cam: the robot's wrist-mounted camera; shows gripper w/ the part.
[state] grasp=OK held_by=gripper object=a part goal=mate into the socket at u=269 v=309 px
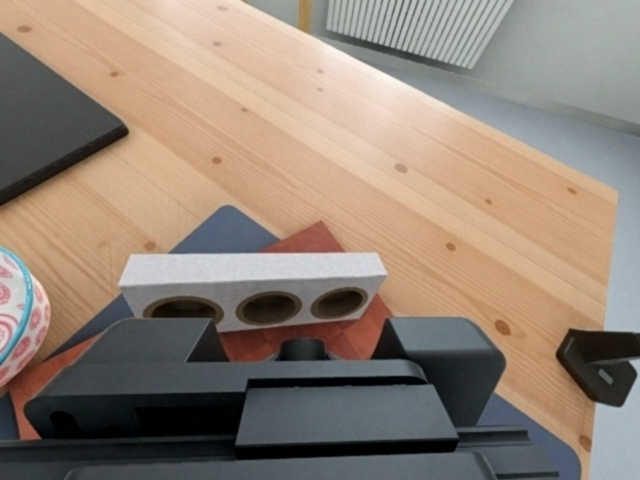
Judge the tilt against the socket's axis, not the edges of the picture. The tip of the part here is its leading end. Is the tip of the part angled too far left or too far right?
Too far right
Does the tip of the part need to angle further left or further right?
Further left
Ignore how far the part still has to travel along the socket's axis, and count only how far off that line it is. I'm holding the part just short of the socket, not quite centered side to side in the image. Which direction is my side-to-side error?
Rightward.
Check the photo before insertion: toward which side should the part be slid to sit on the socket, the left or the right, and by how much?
The left, 18.2 mm
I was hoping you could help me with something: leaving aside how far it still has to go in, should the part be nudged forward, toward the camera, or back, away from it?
forward
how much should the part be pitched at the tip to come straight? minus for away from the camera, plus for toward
-6°
